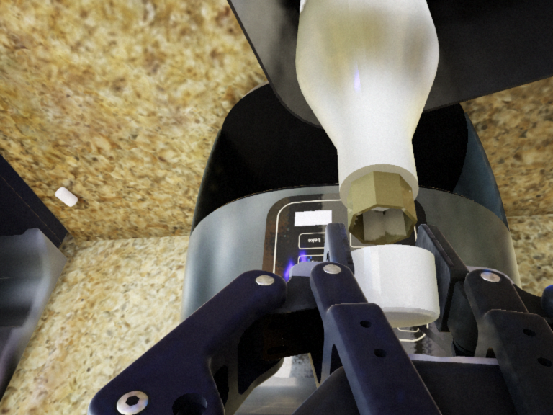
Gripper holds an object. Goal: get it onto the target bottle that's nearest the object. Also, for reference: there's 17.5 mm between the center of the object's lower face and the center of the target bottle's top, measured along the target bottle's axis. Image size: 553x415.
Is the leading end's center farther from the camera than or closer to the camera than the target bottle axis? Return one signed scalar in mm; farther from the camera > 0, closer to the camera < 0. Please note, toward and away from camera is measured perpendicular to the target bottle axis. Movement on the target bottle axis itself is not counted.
-3
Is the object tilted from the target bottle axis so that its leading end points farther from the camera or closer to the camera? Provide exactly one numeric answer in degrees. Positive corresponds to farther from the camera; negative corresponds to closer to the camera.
-15
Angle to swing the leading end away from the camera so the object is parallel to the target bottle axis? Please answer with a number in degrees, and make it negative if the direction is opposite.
15
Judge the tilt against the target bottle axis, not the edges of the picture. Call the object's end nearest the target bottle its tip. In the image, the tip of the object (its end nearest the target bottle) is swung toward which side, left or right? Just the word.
right
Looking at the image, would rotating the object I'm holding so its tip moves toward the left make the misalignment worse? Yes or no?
No
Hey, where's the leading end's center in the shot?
[386, 260]
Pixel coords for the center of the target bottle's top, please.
[382, 225]
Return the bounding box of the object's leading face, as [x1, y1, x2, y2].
[341, 244, 434, 274]
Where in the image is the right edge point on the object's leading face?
[434, 258]
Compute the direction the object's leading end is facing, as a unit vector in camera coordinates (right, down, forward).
[0.04, -0.90, 0.43]
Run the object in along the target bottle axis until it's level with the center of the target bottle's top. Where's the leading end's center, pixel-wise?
[382, 221]
